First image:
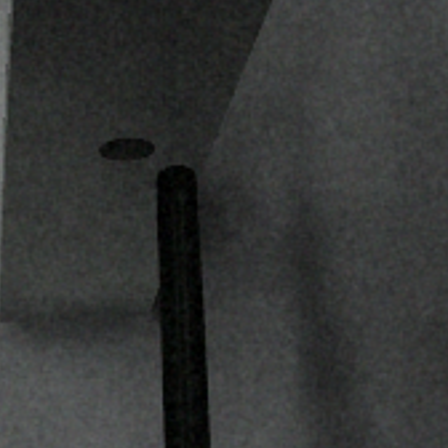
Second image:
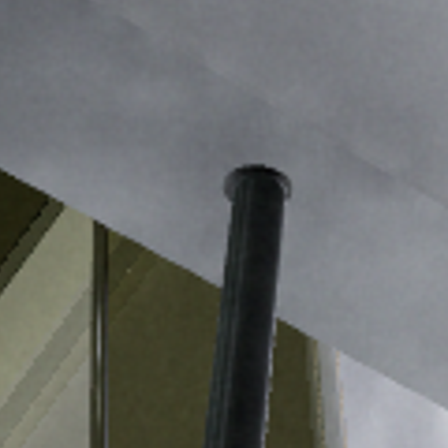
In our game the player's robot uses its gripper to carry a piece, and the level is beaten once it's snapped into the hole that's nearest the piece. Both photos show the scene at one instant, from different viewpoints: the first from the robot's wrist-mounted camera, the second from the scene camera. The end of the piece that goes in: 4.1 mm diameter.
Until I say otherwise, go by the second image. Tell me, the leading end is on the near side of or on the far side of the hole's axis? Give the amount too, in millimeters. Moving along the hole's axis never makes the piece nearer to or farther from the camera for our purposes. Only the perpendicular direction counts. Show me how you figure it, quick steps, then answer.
The second image: leading end at [261, 182], hole at [257, 187]
The first image: leading end at [176, 168], hole at [127, 149]
Let g be the gap along the axis, d the offset away from the second image's camera, and s the offset to the right in the second image
s ≈ 0.2 mm
In the second image it looks -0.4 mm out along the axis: 0.77 g + 0.64 d = -0.4
In the first image it looks 4.5 mm across the axis (right is positive): -0.87 d + 0.49 s = 4.5
Solving: g = 3.7 mm, d = -5.1 mm
Answer: Near side, 5.1 mm
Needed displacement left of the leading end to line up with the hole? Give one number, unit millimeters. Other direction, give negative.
0.2
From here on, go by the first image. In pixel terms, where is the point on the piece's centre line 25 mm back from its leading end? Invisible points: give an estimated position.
[185, 401]
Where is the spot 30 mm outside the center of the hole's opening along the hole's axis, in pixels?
[139, 424]
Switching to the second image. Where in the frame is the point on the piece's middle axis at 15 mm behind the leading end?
[243, 346]
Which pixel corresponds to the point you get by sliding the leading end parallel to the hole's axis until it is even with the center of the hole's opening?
[264, 145]
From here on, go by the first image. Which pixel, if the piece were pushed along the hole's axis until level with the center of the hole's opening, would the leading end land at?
[174, 137]
